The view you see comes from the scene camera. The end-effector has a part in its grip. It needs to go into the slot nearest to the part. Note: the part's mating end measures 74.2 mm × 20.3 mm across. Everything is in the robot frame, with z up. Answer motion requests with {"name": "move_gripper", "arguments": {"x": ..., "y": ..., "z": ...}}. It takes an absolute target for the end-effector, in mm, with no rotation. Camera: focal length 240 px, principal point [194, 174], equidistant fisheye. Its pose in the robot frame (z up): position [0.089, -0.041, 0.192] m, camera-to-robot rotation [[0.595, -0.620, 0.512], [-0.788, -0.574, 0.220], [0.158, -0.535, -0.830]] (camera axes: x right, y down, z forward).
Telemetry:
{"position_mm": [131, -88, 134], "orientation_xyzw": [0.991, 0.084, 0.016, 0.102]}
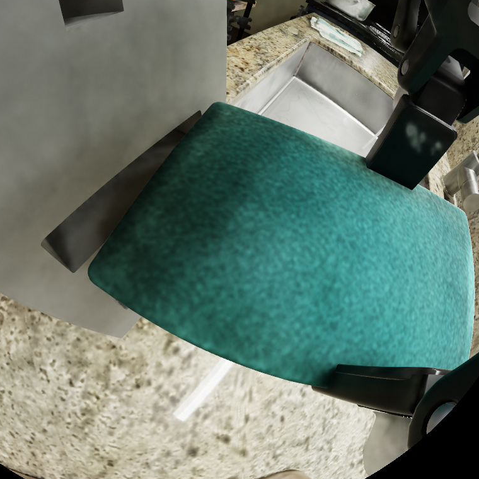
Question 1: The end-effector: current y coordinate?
-88

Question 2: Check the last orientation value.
[0.991, 0.084, 0.016, 0.102]

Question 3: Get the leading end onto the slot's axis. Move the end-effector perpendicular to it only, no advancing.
{"name": "move_gripper", "arguments": {"x": 129, "y": -89, "z": 130}}
